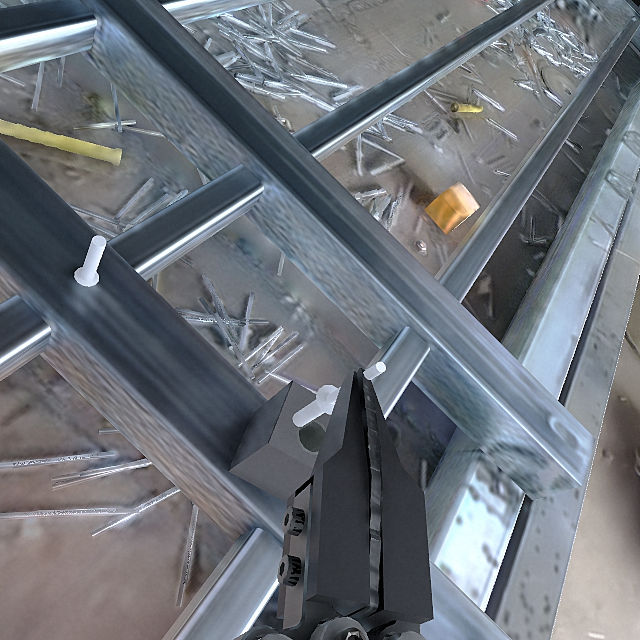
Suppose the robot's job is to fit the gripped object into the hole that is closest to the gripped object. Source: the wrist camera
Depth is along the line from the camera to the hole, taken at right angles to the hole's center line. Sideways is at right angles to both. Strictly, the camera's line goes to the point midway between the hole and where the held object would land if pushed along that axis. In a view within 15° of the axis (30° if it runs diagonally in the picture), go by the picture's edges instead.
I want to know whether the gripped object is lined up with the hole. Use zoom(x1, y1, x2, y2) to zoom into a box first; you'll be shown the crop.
zoom(200, 360, 360, 520)
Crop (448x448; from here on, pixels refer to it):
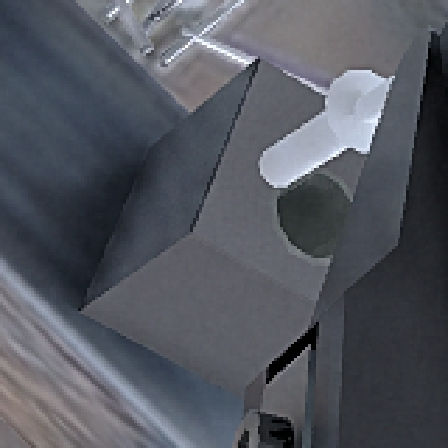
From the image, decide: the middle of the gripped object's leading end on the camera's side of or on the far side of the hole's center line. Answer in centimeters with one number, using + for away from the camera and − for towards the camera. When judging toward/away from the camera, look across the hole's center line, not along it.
-0.74
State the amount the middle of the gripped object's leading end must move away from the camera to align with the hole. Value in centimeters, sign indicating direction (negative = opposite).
0.74
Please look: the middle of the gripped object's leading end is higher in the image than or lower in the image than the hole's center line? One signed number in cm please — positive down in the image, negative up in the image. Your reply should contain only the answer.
-0.72
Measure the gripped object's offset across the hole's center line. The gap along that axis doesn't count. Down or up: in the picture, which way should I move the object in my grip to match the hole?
down
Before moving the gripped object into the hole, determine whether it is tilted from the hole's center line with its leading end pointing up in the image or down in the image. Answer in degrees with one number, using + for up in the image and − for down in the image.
1
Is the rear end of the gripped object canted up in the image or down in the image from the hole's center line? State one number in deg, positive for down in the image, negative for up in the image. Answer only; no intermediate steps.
1
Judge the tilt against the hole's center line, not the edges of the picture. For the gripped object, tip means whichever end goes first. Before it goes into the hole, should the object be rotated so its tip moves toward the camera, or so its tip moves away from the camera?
It should be rotated so its tip moves toward the camera.
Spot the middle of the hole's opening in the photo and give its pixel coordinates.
(316, 213)
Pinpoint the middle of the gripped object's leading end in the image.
(278, 166)
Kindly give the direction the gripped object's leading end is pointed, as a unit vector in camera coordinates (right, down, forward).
[-0.40, 0.39, 0.83]
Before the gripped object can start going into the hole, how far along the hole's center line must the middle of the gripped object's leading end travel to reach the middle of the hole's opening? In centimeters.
0.94 cm
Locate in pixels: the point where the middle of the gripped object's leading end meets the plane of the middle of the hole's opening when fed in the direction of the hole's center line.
(241, 192)
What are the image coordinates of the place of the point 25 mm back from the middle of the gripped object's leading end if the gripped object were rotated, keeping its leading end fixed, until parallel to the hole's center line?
(389, 87)
